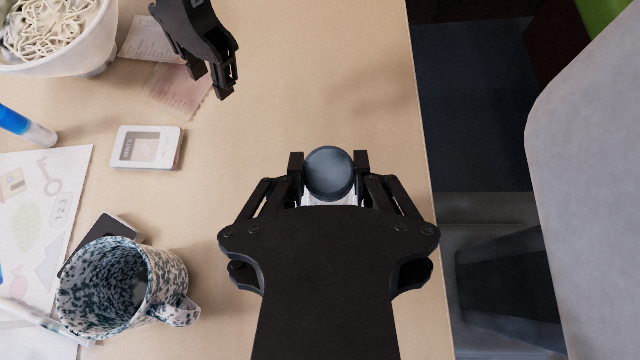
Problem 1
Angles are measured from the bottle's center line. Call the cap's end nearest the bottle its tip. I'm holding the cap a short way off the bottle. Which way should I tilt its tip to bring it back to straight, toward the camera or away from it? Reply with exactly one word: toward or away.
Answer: toward
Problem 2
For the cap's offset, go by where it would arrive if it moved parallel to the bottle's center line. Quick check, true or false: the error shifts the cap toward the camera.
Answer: False
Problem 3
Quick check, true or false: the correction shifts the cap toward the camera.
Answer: True
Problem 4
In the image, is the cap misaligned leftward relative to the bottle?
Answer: No
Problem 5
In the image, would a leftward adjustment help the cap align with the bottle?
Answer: Yes
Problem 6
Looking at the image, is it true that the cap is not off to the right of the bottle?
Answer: No
